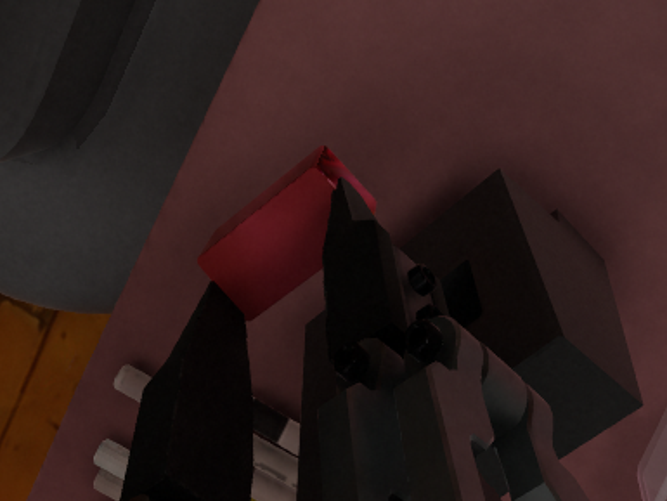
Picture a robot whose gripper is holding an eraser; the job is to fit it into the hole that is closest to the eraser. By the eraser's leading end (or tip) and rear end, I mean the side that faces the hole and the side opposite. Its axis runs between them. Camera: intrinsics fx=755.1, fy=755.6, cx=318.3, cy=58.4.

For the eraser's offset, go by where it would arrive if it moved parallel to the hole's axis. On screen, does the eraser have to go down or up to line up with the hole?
Up
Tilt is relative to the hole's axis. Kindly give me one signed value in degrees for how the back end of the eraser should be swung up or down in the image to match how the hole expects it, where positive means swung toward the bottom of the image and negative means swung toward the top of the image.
+9°
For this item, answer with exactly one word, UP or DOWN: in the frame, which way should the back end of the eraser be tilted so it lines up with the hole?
DOWN
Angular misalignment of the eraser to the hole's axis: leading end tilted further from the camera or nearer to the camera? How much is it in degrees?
9° nearer
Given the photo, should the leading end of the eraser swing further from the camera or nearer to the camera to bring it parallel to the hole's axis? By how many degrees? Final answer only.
9° further
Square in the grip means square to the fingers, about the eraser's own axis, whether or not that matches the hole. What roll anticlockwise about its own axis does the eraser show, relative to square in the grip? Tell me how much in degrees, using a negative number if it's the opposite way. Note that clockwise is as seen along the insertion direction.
-1
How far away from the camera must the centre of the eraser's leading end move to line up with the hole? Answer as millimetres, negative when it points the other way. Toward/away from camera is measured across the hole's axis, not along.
3.0
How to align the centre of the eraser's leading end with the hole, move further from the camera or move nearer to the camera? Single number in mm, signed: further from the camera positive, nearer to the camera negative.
3.0
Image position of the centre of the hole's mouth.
[409, 335]
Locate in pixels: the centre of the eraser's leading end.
[314, 263]
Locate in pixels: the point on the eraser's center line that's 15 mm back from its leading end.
[273, 217]
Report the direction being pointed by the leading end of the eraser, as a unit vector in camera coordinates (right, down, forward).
[0.66, 0.75, 0.07]
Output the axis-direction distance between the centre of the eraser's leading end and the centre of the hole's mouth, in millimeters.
34.2
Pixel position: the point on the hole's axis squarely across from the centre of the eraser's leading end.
[312, 257]
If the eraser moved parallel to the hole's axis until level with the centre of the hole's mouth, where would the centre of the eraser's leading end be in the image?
[412, 341]
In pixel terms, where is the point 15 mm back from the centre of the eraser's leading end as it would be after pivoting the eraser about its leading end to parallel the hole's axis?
[268, 226]
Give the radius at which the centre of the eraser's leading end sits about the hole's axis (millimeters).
3.1
